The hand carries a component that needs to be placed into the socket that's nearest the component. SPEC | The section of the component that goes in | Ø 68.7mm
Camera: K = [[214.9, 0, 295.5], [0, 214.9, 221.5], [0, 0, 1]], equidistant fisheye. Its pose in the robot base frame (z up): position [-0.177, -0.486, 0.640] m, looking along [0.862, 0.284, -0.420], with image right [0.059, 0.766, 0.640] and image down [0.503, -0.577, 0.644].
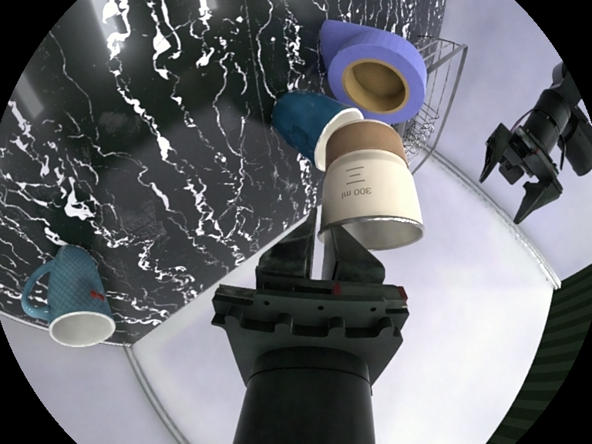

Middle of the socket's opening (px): [374, 88]
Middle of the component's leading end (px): [363, 144]
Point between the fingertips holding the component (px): [320, 226]
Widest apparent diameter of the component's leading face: 71 px
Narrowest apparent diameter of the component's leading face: 47 px
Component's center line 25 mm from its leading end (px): [366, 167]
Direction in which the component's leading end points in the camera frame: [0.07, -0.94, 0.34]
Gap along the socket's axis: 89.0 mm
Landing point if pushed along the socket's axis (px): [383, 89]
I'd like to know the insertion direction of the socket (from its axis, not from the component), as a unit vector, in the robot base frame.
[-0.24, 0.89, -0.39]
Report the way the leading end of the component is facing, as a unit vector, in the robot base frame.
[-0.17, 0.69, -0.70]
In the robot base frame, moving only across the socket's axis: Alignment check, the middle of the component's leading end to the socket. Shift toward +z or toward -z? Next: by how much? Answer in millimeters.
9.3 mm -z
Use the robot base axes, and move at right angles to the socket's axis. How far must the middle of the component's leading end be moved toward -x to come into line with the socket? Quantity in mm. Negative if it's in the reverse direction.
-2.4
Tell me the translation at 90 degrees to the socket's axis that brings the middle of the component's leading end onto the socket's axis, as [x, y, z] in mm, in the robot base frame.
[2.4, -3.4, -9.3]
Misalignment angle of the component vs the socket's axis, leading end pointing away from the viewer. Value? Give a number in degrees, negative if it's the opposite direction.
+7
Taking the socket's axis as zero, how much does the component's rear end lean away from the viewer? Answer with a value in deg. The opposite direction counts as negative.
-7
